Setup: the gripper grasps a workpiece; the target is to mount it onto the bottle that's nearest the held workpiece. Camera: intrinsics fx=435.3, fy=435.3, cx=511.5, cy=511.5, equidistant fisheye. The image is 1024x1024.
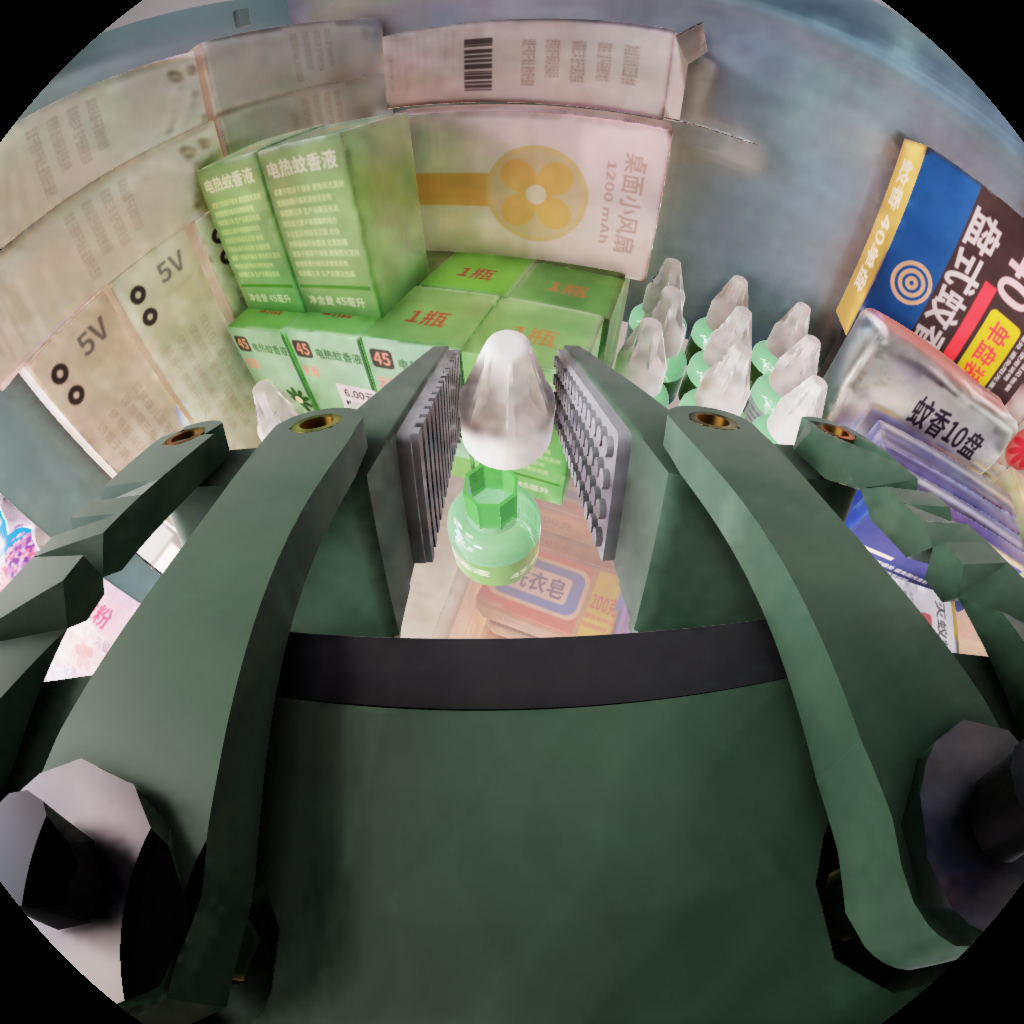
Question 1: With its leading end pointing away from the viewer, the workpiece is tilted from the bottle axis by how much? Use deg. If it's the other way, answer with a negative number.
13

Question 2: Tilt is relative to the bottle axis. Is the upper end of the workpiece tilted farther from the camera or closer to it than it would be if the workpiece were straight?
closer

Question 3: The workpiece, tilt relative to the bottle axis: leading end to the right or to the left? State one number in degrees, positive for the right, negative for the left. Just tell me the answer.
-1

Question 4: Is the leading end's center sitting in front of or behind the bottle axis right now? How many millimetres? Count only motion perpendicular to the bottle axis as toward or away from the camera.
In front, 6.1 mm

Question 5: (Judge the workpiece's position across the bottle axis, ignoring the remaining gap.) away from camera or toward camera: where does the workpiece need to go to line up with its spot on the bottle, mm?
away from camera, 6.1 mm

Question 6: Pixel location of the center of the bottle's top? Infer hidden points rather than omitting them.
[490, 484]

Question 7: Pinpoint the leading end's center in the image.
[506, 429]

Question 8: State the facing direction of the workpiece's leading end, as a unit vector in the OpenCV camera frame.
[-0.02, 0.32, 0.95]

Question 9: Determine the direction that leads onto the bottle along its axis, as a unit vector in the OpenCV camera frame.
[0.01, 0.52, 0.85]

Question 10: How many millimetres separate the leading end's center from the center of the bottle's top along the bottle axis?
36.5 mm

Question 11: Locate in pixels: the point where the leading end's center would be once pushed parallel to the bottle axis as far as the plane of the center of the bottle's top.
[508, 496]
